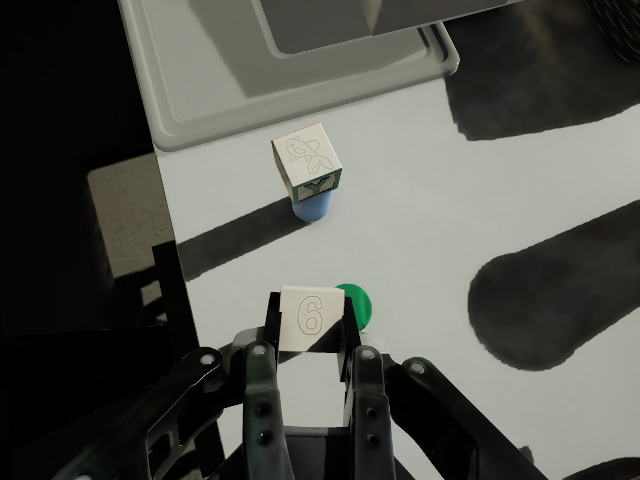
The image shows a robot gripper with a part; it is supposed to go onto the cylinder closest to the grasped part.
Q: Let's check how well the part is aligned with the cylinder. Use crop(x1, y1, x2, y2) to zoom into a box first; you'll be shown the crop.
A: crop(210, 210, 460, 460)
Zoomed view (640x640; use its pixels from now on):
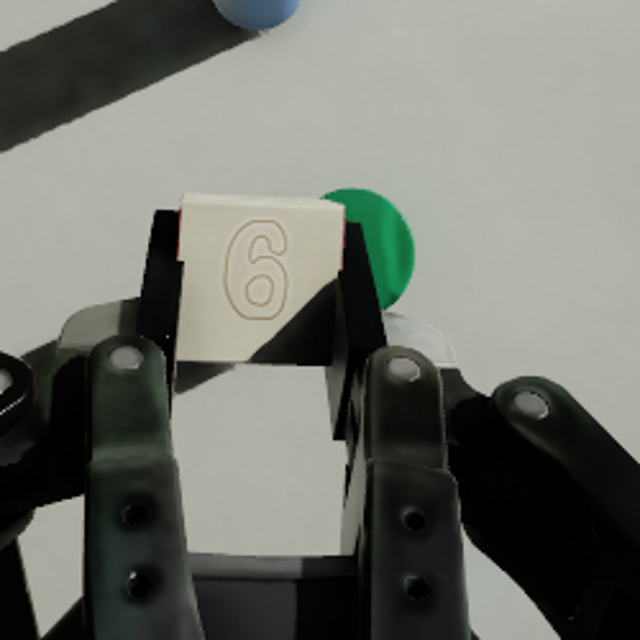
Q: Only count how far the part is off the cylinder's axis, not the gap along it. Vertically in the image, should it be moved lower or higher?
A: Higher
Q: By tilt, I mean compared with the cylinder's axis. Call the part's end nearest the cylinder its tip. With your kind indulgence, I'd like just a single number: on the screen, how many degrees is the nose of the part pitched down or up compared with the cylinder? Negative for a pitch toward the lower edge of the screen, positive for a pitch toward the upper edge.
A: +7.8°
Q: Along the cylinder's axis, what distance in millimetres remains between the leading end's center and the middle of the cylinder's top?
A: Can't tell exactly when looking along the axis: roughly 0 to 20 mm. A look from the side would settle it.
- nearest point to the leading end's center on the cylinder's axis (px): (357, 251)
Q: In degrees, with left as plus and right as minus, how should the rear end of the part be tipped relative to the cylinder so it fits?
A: +3.4°
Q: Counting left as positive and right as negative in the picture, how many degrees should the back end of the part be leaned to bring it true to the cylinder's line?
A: 3.4°
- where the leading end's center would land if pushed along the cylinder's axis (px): (249, 264)
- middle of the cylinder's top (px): (353, 252)
